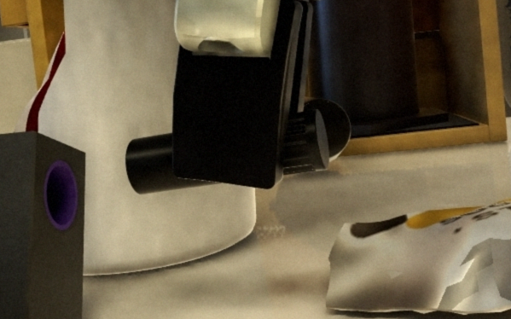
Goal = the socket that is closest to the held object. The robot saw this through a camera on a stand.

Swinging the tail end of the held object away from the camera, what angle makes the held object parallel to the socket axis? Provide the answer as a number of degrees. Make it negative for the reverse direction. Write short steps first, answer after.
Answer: Leading end at (137, 166)
30 mm back along its center line: (266, 147)
If it were straight, that would be at (269, 155)
The difference has a component of 1.7 px towards the camera
At about 0.88 px/mm, that's 1.7 / 0.88 = 1.9 mm
Its tail end leans asin(1.9 / 30) = 4° that way, so its leading end points away from the camera
Answer: 4

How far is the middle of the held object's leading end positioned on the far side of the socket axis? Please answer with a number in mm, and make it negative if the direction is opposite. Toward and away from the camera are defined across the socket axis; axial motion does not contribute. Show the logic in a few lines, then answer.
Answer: Leading end at (137, 166), socket at (61, 194)
Gap along the axis ≈ 16.3 mm
Pushed straight in, it lands at (71, 172)
Its miss has a component of 11.4 px away from the camera
Scale that way ≈ 2.1 px/mm
Offset = 11.4 / 2.1 = 5.4 mm
Answer: 5.4

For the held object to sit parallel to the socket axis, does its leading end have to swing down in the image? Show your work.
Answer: Leading end at (137, 166)
30 mm back along its center line: (266, 147)
If it were straight, that would be at (269, 155)
The difference has a component of 8.4 px up in the image
At about 4.73 px/mm, that's 8.4 / 4.73 = 1.8 mm
Its tail end leans asin(1.8 / 30) = 3° that way, so its leading end points down in the image
Answer: No

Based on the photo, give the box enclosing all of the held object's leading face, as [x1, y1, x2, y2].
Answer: [124, 139, 149, 194]

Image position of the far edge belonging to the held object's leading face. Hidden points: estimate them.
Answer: (149, 166)

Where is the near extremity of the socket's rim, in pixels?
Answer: (46, 196)

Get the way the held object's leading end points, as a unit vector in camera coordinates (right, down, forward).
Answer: [-0.94, 0.16, 0.30]

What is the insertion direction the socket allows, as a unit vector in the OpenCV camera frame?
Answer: [-0.96, 0.10, 0.25]
